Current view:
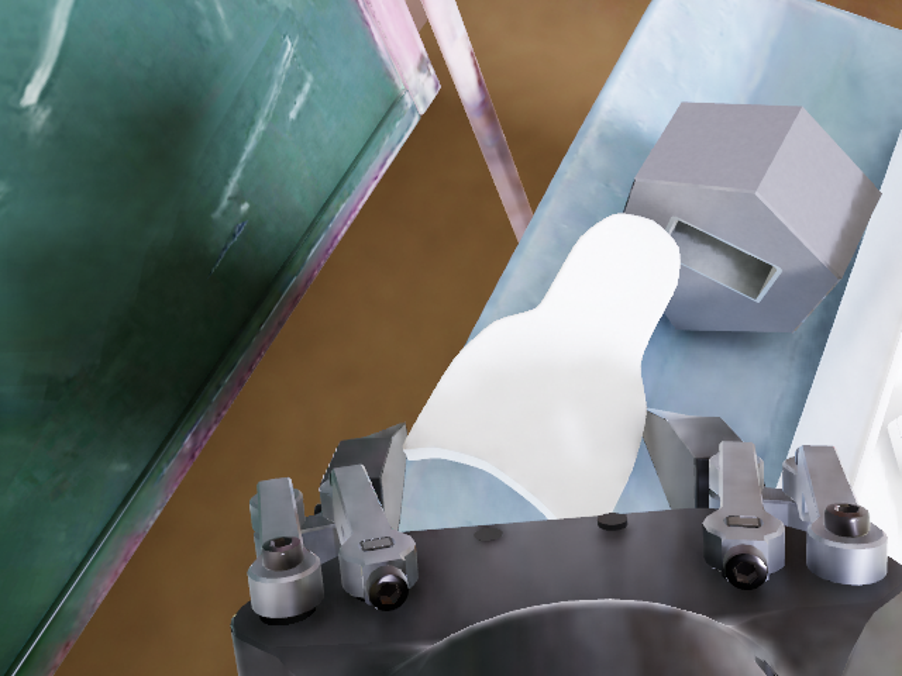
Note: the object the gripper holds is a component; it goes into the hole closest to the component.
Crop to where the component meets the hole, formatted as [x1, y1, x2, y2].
[250, 136, 790, 676]
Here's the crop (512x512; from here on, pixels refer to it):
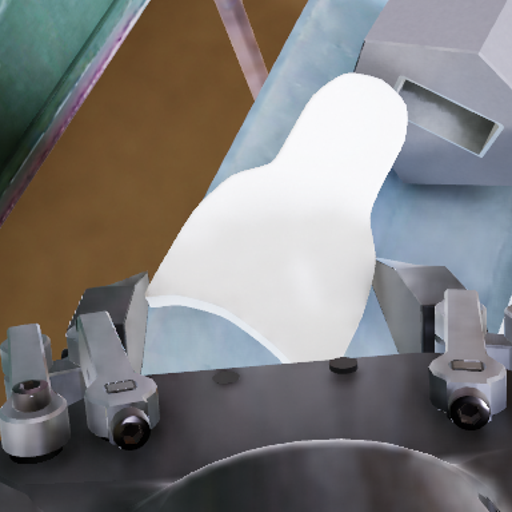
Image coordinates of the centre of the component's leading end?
(376, 90)
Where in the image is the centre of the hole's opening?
(441, 117)
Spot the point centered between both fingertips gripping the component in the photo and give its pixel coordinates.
(258, 273)
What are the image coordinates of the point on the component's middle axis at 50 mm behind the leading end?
(293, 232)
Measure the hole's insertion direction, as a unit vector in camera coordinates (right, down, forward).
[0.52, -0.78, 0.35]
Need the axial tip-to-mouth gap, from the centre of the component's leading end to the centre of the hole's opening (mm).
3 mm
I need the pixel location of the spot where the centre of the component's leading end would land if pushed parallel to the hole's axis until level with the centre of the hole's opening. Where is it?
(380, 83)
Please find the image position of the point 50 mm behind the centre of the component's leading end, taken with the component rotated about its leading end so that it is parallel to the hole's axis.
(296, 225)
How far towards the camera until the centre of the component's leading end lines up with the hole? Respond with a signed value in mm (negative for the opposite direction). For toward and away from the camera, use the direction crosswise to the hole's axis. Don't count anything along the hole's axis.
-1
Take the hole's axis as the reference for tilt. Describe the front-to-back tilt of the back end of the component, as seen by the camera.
Leaning away from the camera
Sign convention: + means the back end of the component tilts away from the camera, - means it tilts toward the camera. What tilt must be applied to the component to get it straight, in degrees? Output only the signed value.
-8.1
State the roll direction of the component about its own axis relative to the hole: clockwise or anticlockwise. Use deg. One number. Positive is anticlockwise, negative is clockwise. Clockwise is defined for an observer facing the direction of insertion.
-0.7
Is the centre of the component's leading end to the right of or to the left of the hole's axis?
left
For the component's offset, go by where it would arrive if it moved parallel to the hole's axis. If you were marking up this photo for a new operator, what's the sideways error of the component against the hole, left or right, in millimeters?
Left, 20 mm
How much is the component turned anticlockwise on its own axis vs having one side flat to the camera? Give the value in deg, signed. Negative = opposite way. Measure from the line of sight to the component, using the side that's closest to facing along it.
4.0
